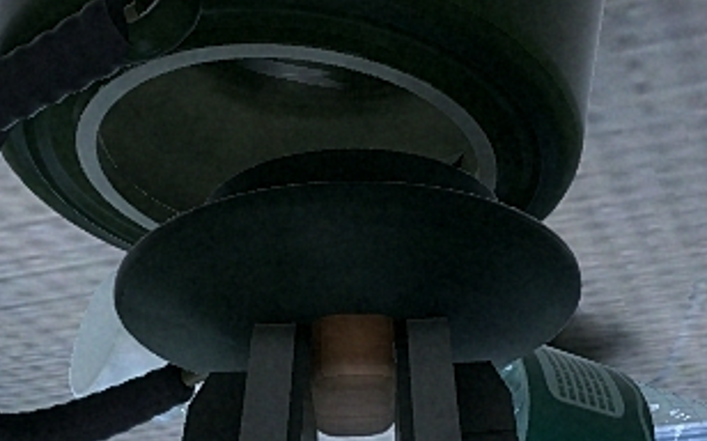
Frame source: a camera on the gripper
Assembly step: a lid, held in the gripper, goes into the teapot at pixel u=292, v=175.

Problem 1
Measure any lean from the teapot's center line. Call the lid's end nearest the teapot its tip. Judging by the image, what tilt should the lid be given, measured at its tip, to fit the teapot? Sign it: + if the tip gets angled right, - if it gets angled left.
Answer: 3.6°

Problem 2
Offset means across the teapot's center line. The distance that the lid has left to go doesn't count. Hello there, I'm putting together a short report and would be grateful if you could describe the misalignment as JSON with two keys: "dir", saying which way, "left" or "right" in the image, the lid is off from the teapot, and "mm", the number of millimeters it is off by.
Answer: {"dir": "right", "mm": 9.3}

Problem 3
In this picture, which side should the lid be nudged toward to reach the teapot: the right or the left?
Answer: It should be nudged toward the left.

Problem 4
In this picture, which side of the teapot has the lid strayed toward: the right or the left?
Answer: It has strayed toward the right.
